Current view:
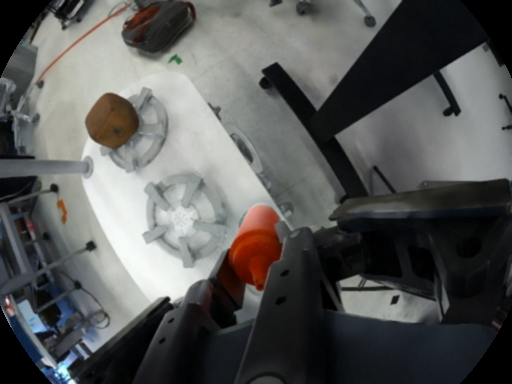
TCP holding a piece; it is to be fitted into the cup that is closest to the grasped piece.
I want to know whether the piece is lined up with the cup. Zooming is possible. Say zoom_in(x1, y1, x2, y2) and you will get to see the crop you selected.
zoom_in(170, 180, 320, 330)
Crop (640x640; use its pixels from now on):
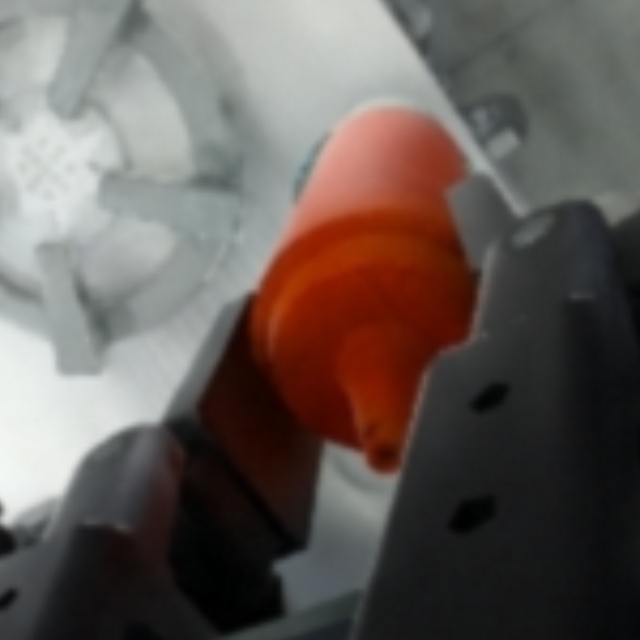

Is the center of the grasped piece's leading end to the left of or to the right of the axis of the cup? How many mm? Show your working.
Leading end at [391, 179], cup at [386, 208]
Gap along the axis ≈ 15.7 mm
Pushed straight in, it lands at [392, 165]
Its miss has a component of 5.2 px to the right
Scale that way ≈ 4.06 px/mm
Offset = 5.2 / 4.06 = 1.3 mm
=> right, 1.3 mm

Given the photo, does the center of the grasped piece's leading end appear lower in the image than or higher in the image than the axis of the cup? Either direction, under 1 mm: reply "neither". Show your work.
Leading end at [391, 179], cup at [386, 208]
Gap along the axis ≈ 15.7 mm
Pushed straight in, it lands at [392, 165]
Its miss has a component of 43.0 px toward the top of the picture
Scale that way ≈ 3.94 px/mm
Offset = 43.0 / 3.94 = 10.9 mm
=> higher
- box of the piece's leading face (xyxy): [316, 106, 465, 250]
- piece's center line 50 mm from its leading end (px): [388, 252]
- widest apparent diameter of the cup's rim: 181 px
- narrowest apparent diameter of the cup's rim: 173 px
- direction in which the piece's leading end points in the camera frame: [0.04, -0.09, 1.00]
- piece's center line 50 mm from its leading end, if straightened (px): [384, 246]
